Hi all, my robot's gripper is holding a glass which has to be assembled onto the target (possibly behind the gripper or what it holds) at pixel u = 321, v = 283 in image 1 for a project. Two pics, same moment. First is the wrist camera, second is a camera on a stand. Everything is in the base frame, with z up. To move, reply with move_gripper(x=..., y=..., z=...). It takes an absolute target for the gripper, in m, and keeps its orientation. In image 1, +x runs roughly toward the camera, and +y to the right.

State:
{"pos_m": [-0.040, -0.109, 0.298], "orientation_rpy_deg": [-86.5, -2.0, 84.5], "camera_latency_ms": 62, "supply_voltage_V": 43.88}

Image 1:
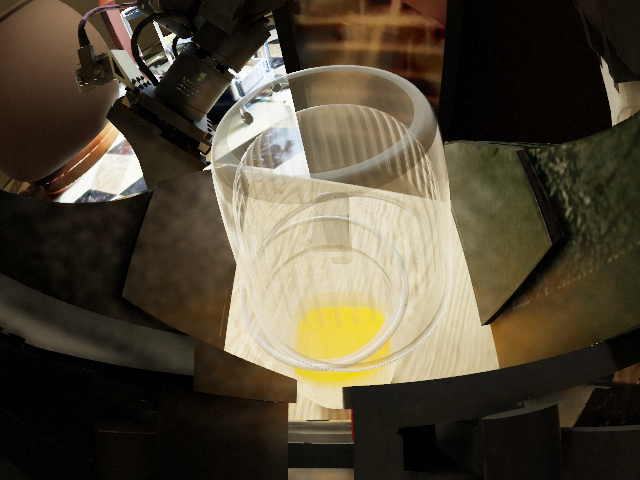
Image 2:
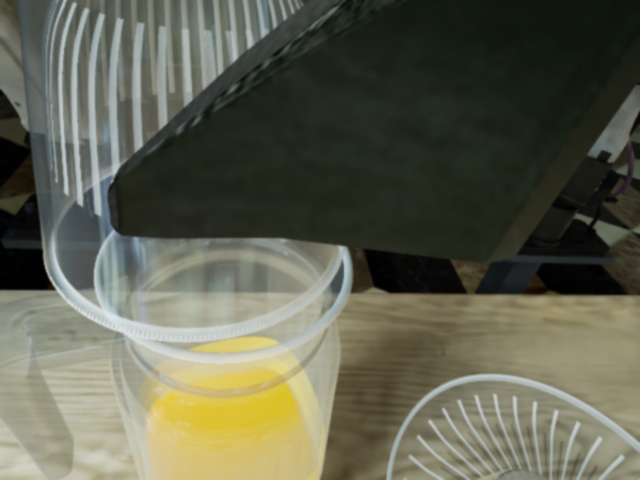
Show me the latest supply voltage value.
43.88 V
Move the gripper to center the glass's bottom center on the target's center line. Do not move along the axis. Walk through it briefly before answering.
Now at [-0.040, -0.109, 0.298]
Move by [0.003, -0.013, 0.000]
x: -0.040 + 0.003 = -0.037
y: -0.109 - 0.013 = -0.122
z: 0.298 + 0.000 = 0.298
=> move_gripper(x=-0.037, y=-0.122, z=0.298)
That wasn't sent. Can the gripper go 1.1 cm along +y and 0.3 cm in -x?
move_gripper(x=-0.043, y=-0.098, z=0.298)
